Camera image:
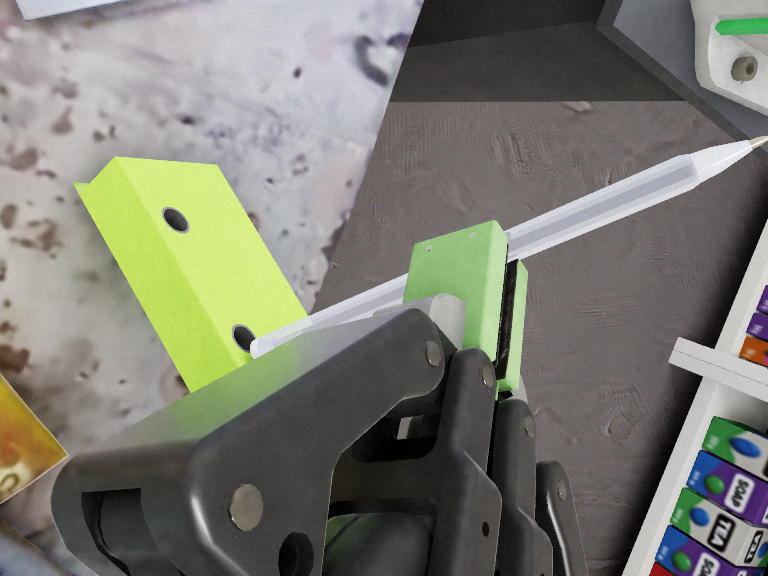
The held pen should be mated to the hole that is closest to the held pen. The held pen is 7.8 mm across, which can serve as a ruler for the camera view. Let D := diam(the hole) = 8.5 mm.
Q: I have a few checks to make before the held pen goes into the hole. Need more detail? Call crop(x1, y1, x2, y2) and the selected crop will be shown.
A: crop(210, 290, 360, 440)
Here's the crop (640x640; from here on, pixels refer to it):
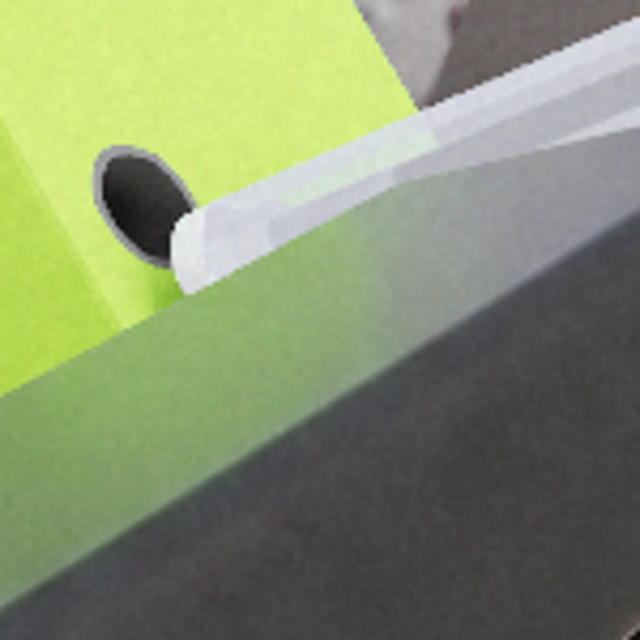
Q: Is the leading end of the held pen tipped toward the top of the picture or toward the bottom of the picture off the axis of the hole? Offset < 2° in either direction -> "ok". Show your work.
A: Leading end at [202, 267]
30 mm back along its center line: [551, 121]
If it were straight, that would be at [509, 43]
The difference has a component of 87.4 px toward the bottom of the picture
At about 15.41 px/mm, that's 87.4 / 15.41 = 5.7 mm
Its tail end leans asin(5.7 / 30) = 11° that way, so its leading end points toward the top of the picture
So: up
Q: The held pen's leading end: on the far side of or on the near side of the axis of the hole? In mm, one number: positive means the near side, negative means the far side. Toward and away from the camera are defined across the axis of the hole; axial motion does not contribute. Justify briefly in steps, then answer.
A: Leading end at [202, 267], hole at [149, 206]
Gap along the axis ≈ 3.2 mm
Pushed straight in, it lands at [172, 290]
Its miss has a component of 32.4 px to the near side
Scale that way ≈ 8.77 px/mm
Offset = 32.4 / 8.77 = 3.7 mm
So: 3.7
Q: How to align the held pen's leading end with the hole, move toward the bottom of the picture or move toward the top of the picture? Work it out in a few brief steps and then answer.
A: Leading end at [202, 267], hole at [149, 206]
Gap along the axis ≈ 3.2 mm
Pushed straight in, it lands at [172, 290]
Its miss has a component of 80.8 px toward the bottom of the picture
Scale that way ≈ 14.21 px/mm
Offset = 80.8 / 14.21 = 5.7 mm
So: up
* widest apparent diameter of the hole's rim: 124 px
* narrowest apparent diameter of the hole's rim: 74 px
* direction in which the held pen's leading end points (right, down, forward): [-0.84, 0.36, 0.42]
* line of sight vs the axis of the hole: 53°
